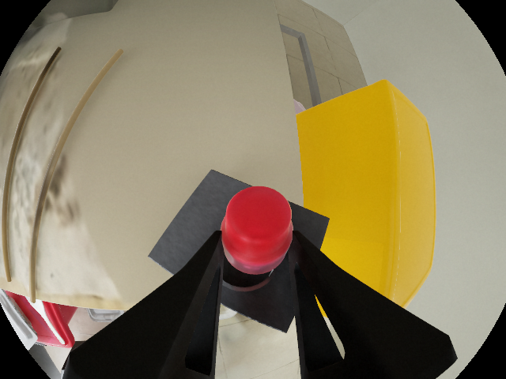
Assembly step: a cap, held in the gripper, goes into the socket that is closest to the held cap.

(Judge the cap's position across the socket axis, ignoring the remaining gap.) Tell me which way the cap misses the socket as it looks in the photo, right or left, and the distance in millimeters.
Right, 5.5 millimeters

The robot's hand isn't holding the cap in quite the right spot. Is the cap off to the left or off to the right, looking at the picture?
It's off to the right.
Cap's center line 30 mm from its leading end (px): (258, 209)
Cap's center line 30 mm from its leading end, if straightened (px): (258, 218)
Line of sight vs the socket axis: 15 deg
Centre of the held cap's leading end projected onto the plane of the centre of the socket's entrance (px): (255, 245)
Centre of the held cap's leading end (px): (255, 243)
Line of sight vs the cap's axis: 27 deg
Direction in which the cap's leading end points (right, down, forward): [-0.03, 0.68, 0.74]
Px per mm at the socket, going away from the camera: 1.8

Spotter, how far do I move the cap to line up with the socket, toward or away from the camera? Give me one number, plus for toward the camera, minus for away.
+5.3 mm

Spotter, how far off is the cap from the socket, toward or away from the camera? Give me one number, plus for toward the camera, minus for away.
-5.3 mm

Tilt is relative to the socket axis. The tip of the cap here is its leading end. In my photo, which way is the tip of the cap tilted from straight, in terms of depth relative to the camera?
Toward the camera

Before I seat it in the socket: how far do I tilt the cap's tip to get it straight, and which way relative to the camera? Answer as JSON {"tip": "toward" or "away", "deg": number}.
{"tip": "away", "deg": 8}
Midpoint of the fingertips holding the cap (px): (256, 240)
